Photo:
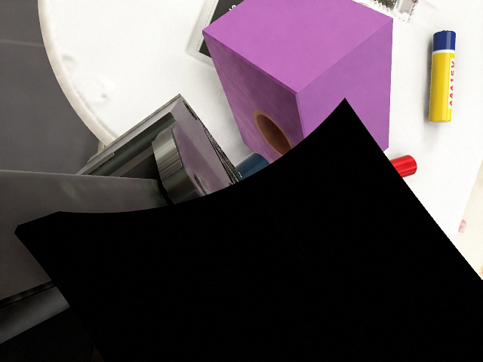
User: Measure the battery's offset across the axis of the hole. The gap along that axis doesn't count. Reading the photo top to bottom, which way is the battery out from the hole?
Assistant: Toward the bottom
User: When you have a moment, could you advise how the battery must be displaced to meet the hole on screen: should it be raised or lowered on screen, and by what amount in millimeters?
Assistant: Raised, 6.9 mm
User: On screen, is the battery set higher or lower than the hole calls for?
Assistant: lower
